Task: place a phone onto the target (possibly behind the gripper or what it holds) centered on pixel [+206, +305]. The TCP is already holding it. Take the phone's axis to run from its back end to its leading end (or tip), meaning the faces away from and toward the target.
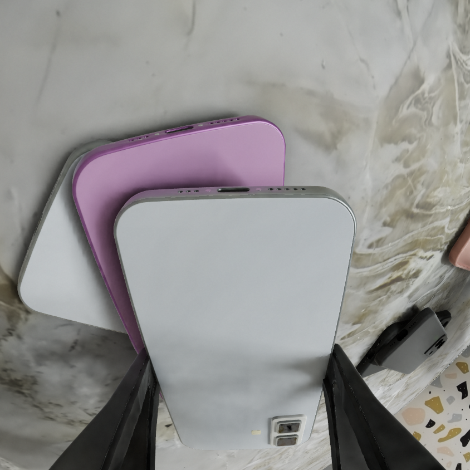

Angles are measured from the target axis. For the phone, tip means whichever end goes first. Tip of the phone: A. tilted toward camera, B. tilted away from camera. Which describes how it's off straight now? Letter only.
B

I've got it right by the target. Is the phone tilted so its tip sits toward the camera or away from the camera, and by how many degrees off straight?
Tip away from the camera, 13°

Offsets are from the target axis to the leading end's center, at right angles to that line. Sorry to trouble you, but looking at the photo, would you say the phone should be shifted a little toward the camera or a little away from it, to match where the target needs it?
toward

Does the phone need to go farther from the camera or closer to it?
Closer to the camera, by 13.4 mm.

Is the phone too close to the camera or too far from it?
Too far

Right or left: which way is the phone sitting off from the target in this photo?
right

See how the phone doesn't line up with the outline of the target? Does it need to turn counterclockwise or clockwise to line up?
counterclockwise

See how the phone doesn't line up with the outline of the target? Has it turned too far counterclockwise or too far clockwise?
clockwise

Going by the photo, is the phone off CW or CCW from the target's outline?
It's off 3° CW.

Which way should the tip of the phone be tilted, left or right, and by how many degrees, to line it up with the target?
Left, 21 degrees

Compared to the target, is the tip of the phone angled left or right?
Right.

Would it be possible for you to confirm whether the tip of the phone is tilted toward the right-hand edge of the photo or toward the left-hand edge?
It is tilted toward the right-hand edge.
